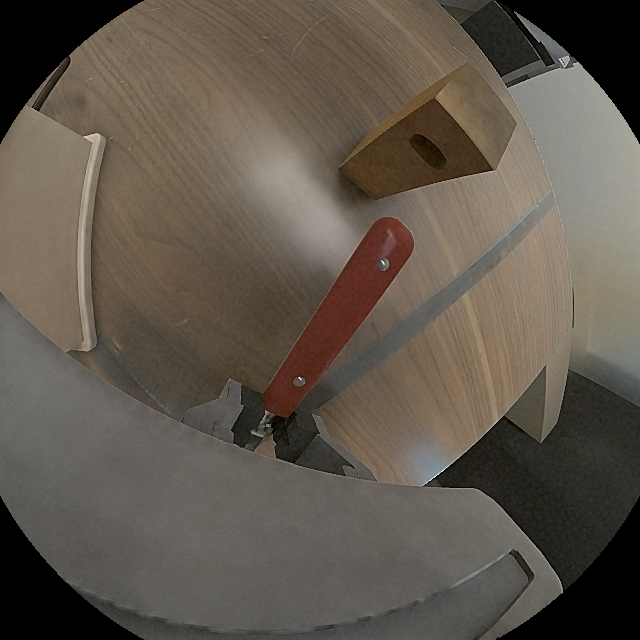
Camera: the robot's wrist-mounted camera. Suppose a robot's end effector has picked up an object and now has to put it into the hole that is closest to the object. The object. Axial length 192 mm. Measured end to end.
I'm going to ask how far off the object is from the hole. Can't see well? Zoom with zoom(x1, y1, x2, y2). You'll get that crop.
zoom(220, 120, 520, 420)
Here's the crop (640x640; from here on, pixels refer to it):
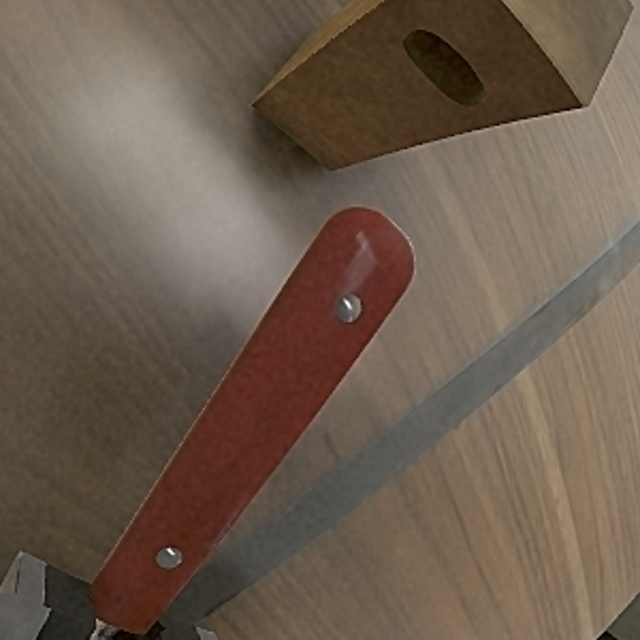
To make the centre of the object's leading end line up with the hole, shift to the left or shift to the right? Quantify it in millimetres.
Left, 7.2 mm
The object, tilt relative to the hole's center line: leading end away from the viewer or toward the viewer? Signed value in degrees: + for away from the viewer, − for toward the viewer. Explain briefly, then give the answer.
If it were straight, the object would be seen about 67° from end-on
It's seen about 71° from end-on
Its tail end leans 71 - 67 = 4° away from the viewer, so its leading end points toward the viewer
=> -4
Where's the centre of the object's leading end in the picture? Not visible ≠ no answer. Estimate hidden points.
x=389, y=222
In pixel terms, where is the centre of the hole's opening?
x=445, y=68
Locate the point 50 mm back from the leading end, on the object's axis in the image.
x=218, y=473
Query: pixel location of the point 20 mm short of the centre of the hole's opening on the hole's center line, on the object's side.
x=394, y=138
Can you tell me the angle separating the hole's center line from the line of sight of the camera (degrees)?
50°
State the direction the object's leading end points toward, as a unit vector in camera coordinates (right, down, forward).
[0.56, -0.82, -0.17]
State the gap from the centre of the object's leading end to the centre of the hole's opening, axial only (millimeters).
33.5 mm
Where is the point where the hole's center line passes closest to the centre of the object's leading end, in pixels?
x=354, y=194
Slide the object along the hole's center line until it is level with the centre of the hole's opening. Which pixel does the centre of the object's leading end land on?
x=475, y=94
